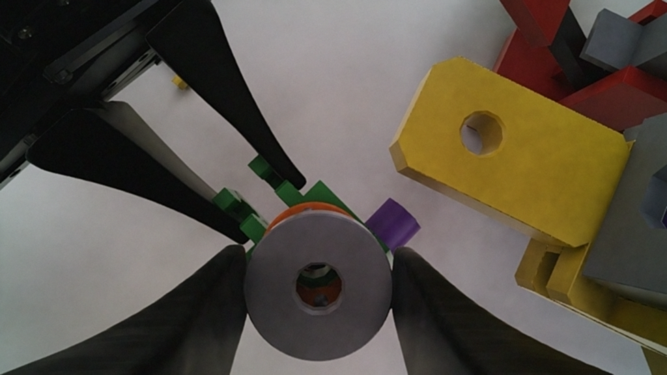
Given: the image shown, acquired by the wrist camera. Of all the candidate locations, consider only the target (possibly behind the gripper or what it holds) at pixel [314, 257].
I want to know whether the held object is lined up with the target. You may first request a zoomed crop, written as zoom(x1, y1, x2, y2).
zoom(230, 140, 460, 370)
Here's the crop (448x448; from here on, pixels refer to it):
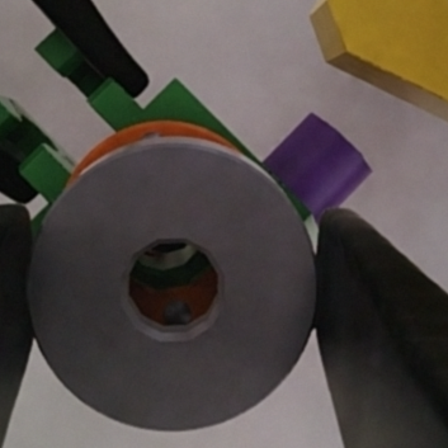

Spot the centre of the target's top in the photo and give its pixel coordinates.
(164, 229)

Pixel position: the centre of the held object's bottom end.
(174, 269)

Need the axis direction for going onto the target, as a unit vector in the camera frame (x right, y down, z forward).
[-0.02, 0.09, 1.00]

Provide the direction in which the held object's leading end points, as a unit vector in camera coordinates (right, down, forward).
[-0.02, -0.05, 1.00]

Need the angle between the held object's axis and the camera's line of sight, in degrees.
17

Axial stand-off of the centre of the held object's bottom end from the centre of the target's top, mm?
Unclear when looking along the axis: roughly 0 to 14 mm. A side view would help.

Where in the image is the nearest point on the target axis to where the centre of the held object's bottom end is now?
(164, 232)

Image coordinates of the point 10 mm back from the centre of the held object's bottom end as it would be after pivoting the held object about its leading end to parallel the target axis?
(173, 280)

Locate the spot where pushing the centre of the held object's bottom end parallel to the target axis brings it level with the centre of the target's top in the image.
(174, 265)

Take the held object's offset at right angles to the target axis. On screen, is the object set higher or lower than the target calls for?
lower

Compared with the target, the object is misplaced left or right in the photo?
Right

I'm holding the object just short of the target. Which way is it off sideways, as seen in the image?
Right.

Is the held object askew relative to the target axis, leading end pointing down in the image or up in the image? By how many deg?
8 degrees up

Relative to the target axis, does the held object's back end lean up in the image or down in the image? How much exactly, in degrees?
8 degrees down

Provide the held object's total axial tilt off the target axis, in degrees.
8
